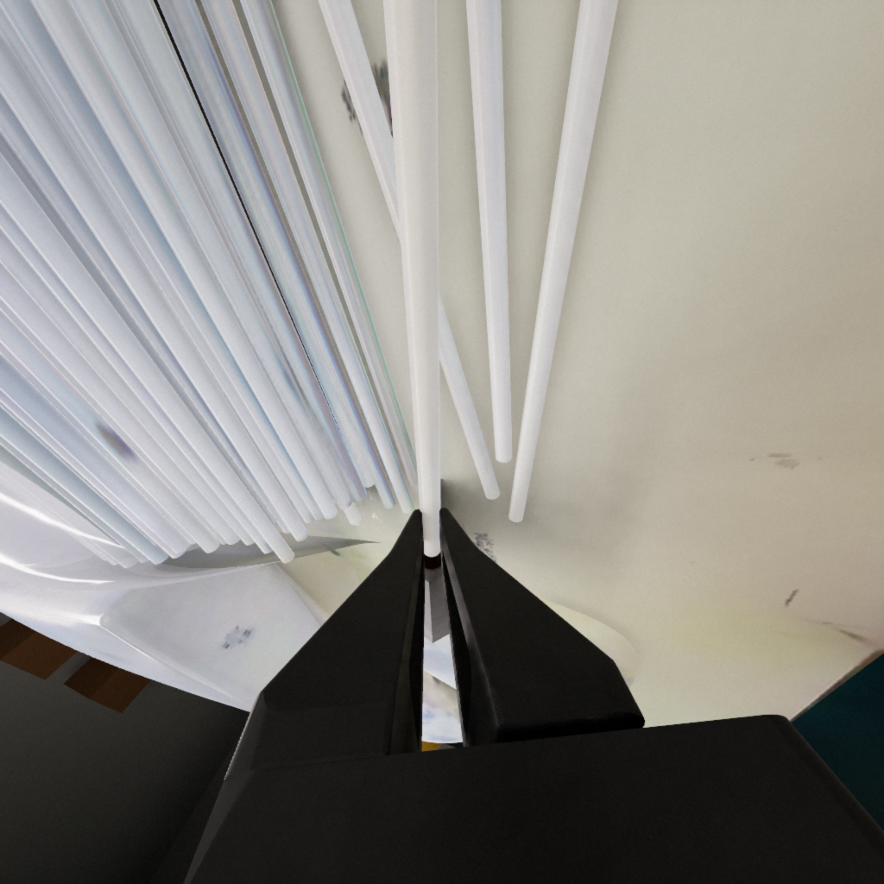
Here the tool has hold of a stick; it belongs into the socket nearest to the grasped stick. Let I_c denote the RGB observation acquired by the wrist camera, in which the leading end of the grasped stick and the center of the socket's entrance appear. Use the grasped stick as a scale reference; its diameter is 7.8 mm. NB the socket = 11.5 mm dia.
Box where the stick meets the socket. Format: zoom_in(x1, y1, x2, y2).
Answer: zoom_in(370, 500, 470, 600)
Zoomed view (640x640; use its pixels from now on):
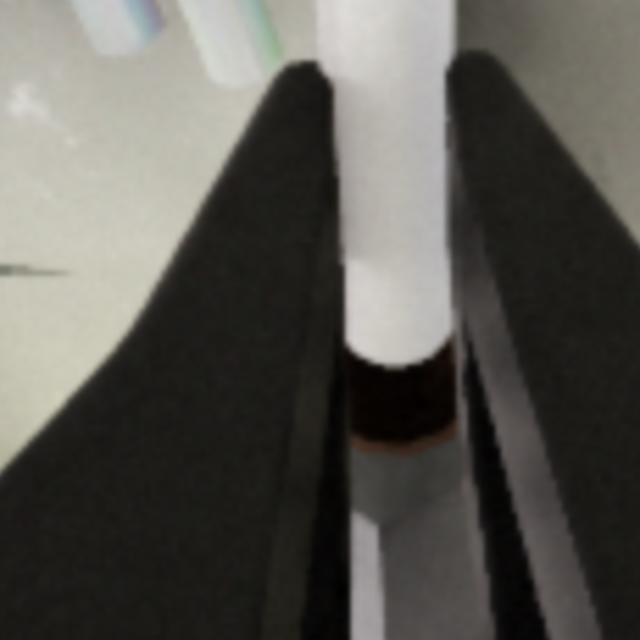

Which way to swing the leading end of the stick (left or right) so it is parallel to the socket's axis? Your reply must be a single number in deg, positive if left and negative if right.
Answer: 0

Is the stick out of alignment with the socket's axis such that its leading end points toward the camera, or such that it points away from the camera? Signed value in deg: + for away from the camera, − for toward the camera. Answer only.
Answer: 1

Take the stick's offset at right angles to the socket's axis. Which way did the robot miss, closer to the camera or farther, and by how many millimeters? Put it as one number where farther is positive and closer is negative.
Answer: +2 mm

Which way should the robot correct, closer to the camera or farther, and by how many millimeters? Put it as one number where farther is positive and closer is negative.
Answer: -2 mm
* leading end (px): (396, 316)
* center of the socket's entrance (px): (395, 365)
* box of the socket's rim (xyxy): [310, 291, 481, 443]
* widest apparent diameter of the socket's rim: 172 px
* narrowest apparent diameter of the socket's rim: 152 px
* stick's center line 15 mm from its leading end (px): (391, 177)
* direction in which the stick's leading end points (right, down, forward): [0.00, 0.80, 0.60]
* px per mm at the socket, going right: 15.0

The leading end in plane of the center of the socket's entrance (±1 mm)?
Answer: no
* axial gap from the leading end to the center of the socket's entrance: 3 mm
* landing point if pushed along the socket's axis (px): (398, 343)
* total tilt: 1 deg
